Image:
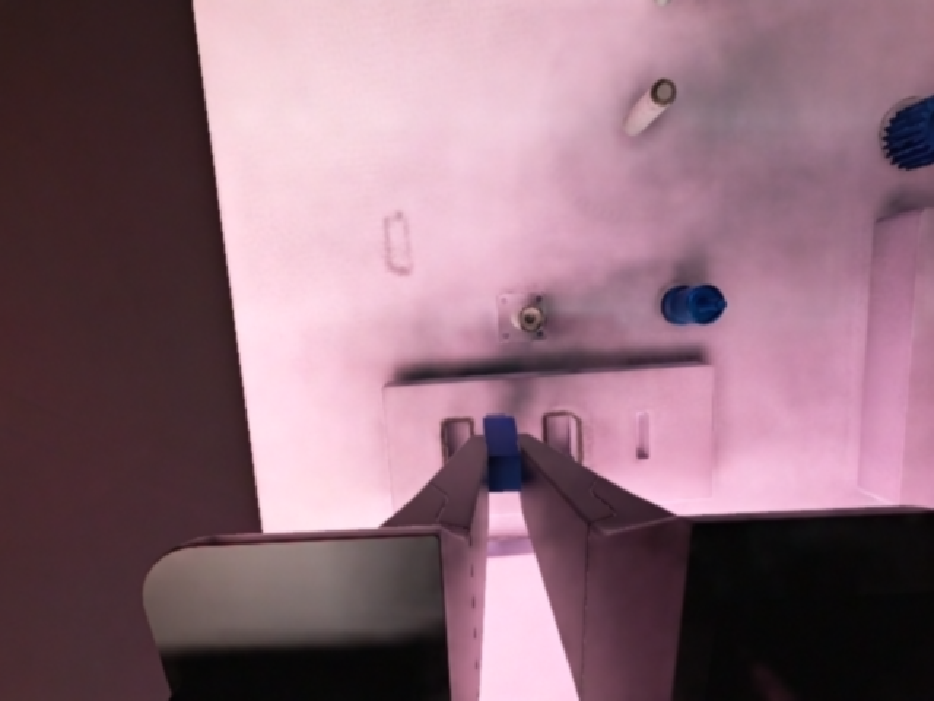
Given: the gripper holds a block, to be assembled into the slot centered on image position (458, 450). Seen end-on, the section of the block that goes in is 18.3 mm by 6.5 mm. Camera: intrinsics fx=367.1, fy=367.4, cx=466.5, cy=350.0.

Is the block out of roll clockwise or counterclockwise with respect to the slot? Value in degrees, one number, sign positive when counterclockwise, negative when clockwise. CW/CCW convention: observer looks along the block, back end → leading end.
-2
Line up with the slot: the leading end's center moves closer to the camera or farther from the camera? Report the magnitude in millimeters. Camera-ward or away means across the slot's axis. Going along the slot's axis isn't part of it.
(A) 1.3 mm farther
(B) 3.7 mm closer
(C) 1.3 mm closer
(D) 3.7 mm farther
D
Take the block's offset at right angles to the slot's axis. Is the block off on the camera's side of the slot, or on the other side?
the camera's side
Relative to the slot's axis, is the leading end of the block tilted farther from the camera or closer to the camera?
Farther
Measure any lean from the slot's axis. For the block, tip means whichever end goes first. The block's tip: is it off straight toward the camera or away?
Away, by 3°.
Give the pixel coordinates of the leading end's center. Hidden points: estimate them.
(496, 441)
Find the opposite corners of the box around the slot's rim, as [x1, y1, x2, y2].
[444, 420, 473, 479]
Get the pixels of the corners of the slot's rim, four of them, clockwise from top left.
(444, 422), (469, 420), (473, 477), (448, 479)
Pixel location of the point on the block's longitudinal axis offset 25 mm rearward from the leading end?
(504, 471)
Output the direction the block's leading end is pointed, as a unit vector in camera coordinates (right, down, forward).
[0.00, -0.07, 1.00]
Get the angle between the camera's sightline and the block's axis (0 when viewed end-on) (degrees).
18 degrees
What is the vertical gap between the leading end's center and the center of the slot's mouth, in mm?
7.4 mm
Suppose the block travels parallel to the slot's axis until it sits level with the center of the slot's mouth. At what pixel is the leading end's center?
(493, 433)
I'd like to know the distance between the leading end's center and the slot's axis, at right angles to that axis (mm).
13.5 mm
